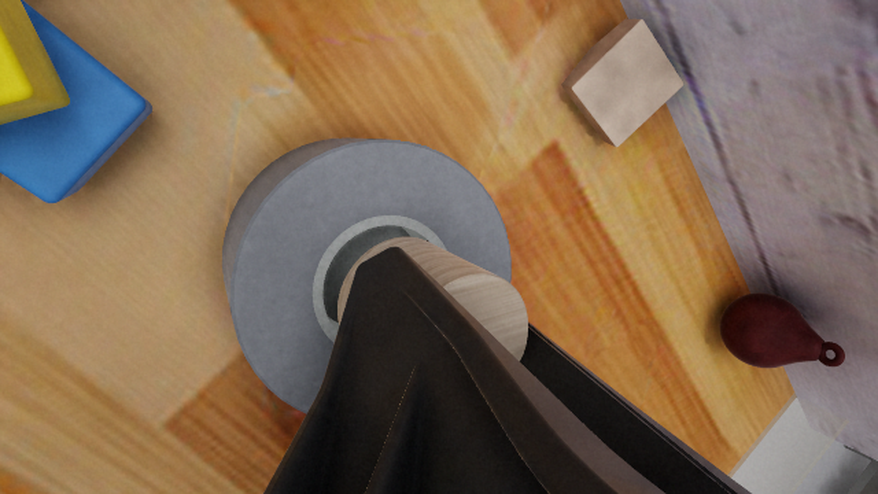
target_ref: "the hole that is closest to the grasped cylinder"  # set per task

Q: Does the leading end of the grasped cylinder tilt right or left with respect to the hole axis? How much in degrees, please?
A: 8 degrees left

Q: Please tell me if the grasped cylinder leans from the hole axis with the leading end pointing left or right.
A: Left

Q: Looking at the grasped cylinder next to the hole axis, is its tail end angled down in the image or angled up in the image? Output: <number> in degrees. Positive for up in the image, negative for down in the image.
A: -5

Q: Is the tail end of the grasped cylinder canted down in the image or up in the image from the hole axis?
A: Down
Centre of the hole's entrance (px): (386, 288)
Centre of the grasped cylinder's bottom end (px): (397, 299)
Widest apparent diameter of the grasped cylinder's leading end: 131 px
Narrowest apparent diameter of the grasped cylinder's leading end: 106 px
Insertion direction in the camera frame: [-0.41, -0.19, 0.89]
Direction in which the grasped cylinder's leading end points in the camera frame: [-0.53, -0.26, 0.81]
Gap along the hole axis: 9.2 mm
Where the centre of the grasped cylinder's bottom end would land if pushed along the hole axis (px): (385, 289)
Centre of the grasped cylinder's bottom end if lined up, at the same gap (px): (399, 298)
